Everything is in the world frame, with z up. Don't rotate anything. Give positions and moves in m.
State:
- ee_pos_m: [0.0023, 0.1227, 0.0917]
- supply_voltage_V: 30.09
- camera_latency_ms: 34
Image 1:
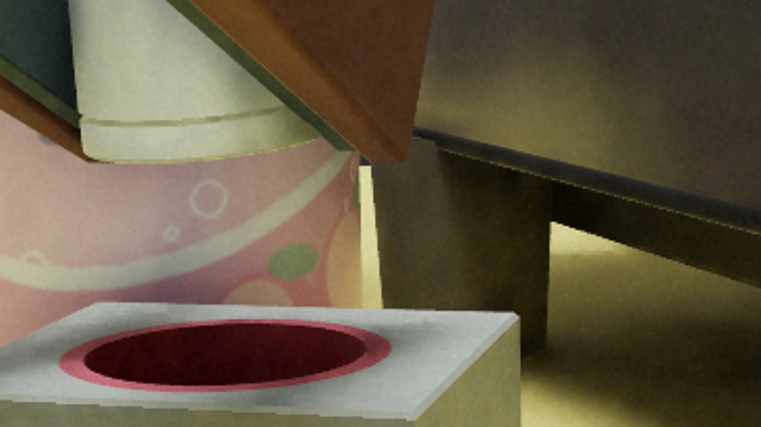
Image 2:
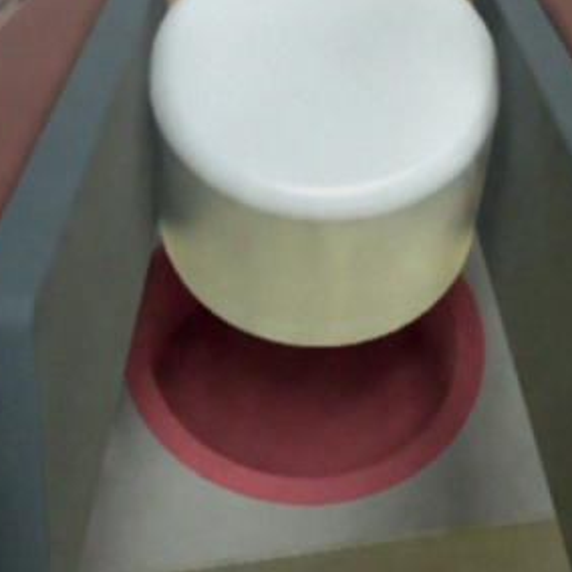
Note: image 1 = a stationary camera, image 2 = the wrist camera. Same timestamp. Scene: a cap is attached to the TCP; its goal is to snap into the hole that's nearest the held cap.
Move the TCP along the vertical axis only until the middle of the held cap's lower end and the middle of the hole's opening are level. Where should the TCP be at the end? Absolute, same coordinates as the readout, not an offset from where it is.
[0.0023, 0.1227, 0.0684]
